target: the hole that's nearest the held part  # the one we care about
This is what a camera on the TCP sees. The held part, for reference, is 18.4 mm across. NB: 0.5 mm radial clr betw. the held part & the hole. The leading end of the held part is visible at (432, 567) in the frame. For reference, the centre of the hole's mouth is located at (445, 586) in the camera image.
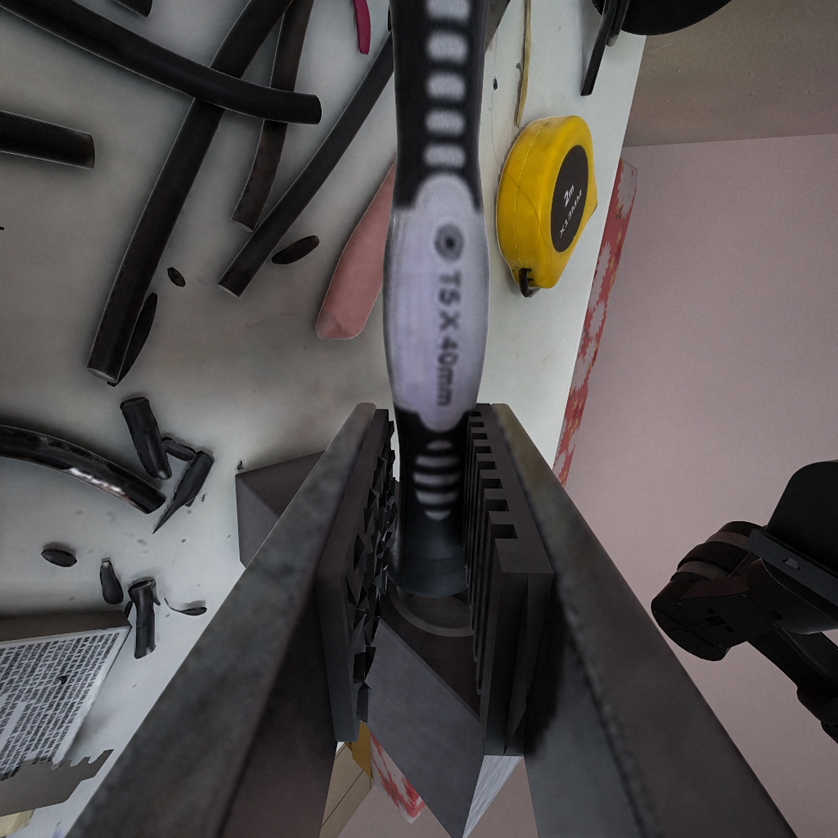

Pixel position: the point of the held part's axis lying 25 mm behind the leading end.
(434, 450)
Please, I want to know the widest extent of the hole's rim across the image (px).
99 px
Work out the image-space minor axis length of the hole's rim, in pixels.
72 px
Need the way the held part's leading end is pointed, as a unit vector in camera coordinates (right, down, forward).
[0.00, 0.93, 0.36]
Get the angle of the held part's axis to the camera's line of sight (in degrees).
49°
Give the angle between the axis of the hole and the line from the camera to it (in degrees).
47°
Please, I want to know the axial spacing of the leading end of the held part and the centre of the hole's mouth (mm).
5 mm
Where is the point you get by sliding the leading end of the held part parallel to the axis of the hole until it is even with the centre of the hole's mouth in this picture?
(429, 586)
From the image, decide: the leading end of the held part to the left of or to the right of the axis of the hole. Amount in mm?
Left, 3 mm
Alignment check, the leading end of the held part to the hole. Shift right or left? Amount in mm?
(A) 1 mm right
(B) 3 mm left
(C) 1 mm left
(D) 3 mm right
D
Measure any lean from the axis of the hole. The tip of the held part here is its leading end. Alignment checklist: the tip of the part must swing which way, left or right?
left
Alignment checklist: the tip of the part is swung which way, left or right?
right
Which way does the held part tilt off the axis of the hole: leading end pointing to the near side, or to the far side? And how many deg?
Far side, 1°
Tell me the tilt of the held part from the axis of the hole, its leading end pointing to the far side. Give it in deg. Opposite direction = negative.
+1
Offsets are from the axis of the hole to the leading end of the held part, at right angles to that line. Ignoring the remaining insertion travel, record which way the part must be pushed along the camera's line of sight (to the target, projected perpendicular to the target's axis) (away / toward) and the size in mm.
Away, 1 mm
